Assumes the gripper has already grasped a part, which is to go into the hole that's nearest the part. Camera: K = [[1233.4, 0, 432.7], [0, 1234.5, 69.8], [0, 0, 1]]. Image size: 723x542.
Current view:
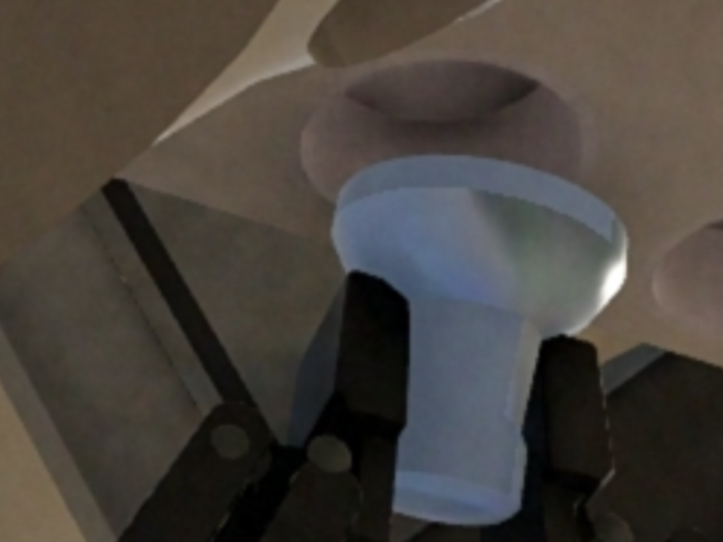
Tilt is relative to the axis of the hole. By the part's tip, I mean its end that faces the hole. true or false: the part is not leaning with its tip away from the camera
true
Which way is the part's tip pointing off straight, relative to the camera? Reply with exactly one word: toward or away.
toward
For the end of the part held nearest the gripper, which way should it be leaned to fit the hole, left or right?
right
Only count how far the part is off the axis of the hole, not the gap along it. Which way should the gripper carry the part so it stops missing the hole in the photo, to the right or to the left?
It should carry it to the left.
